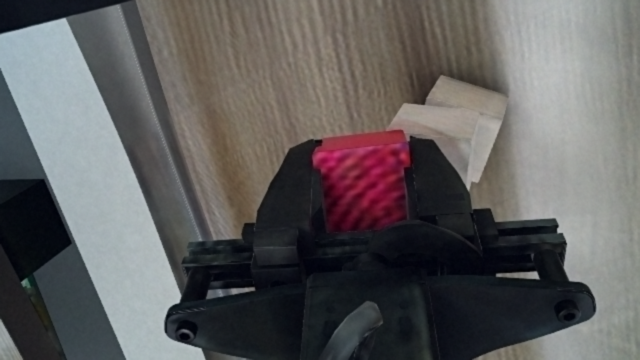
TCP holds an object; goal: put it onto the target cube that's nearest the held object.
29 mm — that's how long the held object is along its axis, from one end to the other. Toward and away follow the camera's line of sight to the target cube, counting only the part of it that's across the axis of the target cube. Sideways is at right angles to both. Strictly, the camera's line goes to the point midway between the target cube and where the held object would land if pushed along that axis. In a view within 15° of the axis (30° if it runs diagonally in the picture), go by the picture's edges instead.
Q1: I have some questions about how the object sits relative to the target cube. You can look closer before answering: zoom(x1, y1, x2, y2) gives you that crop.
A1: zoom(220, 0, 570, 350)
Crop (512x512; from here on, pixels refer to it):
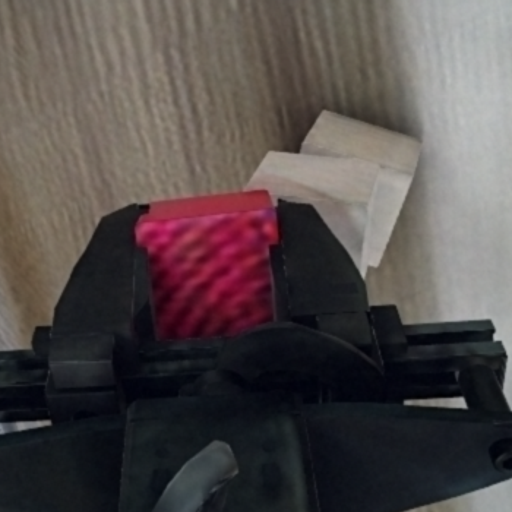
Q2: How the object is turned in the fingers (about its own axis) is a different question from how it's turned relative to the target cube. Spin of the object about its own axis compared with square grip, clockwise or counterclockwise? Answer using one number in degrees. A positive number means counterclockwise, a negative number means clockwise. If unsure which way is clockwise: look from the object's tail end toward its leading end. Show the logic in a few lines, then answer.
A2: Across its leading end, its midline runs from x=154, y=261 to x=274, y=248
Square in the fingers, that would run from x=154, y=259 to x=274, y=250
So it's rolled about 2° counterclockwise
Final answer: +2
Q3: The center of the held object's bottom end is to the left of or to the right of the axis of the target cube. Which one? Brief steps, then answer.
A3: Leading end at x=214, y=255, target cube at x=299, y=253
Gap along the axis ≈ 13.0 mm
Pushed straight on, it lands at x=228, y=233
Its miss has a component of 72.1 px left
Scale that way ≈ 4.08 px/mm
Offset = 72.1 / 4.08 = 17.7 mm
Final answer: left
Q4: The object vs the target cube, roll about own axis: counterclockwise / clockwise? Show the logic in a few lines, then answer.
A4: Across its leading end, its midline runs from x=154, y=261 to x=274, y=248
Matched to the target cube, that would run from x=154, y=251 to x=274, y=258
So it's rolled about 10° counterclockwise
Final answer: counterclockwise
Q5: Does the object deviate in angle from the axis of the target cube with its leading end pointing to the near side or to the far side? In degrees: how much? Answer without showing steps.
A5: far side, 19°
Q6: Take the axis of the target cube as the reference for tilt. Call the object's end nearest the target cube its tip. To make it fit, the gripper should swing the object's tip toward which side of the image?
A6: Right
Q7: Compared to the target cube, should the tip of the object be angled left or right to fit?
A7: Right.
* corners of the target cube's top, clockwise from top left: x=241, y=189, x=368, y=205, x=355, y=315, x=237, y=296
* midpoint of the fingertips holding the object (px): x=211, y=246
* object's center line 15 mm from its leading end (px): x=213, y=270
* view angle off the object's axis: 13°
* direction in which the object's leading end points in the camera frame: [0.09, -0.23, 0.97]
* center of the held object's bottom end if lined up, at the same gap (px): x=288, y=277
